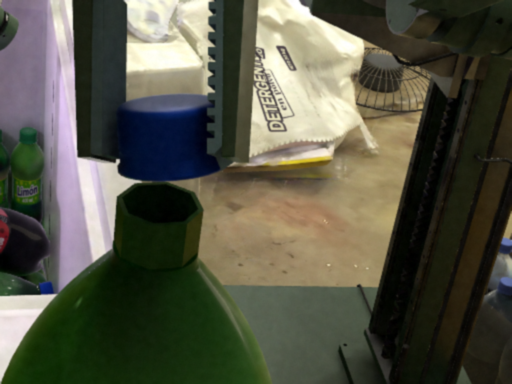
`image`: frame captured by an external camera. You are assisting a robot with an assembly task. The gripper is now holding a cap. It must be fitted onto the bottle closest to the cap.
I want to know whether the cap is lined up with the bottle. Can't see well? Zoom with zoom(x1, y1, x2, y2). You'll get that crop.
zoom(30, 30, 250, 250)
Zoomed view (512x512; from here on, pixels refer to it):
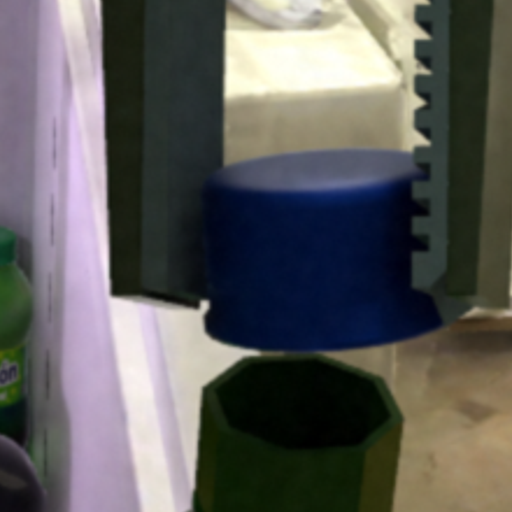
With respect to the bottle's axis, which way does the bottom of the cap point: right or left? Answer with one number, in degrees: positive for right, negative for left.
10
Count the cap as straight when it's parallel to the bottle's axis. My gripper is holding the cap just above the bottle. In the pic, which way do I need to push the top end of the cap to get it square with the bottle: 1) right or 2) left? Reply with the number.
1
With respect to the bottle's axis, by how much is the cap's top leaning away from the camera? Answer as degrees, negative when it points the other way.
14
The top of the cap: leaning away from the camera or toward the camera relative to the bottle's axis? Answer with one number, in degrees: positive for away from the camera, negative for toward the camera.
14
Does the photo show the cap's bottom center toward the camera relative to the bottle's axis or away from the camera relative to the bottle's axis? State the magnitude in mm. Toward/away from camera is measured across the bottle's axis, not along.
0.6 mm away
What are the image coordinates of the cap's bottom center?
(333, 317)
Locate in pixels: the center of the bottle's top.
(303, 402)
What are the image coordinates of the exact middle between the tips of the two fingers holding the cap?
(316, 294)
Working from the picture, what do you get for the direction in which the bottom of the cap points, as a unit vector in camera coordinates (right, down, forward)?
[0.05, 0.96, 0.28]
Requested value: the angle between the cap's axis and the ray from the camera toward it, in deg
75
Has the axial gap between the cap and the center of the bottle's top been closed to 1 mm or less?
No
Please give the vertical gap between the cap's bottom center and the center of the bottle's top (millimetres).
12.2
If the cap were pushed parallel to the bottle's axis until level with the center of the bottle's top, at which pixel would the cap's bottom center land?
(324, 402)
